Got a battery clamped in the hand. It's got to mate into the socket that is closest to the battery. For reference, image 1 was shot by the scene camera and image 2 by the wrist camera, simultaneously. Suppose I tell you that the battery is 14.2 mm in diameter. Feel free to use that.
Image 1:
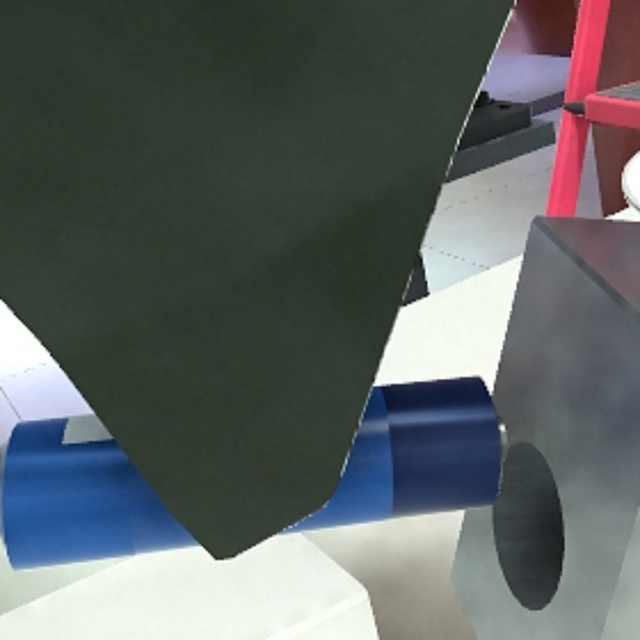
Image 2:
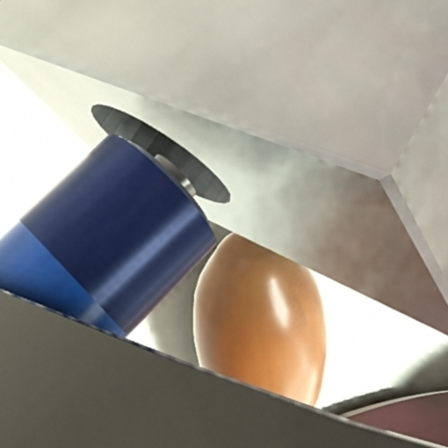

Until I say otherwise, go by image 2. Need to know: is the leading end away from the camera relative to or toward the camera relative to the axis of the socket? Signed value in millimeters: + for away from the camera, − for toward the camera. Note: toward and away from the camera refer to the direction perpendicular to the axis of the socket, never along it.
-9.0
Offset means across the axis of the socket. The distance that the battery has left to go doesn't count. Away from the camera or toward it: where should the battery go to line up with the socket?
Away from it
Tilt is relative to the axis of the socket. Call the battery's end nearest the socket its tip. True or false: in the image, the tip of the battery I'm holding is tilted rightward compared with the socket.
True
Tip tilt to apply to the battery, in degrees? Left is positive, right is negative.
+12°
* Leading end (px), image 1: [500, 437]
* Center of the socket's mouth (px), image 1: [525, 523]
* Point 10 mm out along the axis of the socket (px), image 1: [441, 532]
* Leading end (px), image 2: [176, 174]
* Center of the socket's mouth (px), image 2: [159, 155]
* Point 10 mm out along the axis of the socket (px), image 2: [106, 233]
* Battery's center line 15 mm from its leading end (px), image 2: [58, 290]
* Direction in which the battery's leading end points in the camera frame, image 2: [0.71, -0.66, 0.24]
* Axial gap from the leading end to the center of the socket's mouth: 2.7 mm
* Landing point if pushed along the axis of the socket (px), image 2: [191, 151]
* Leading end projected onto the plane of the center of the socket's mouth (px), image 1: [522, 436]
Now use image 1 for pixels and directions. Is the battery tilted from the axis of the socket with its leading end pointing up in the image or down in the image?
Up
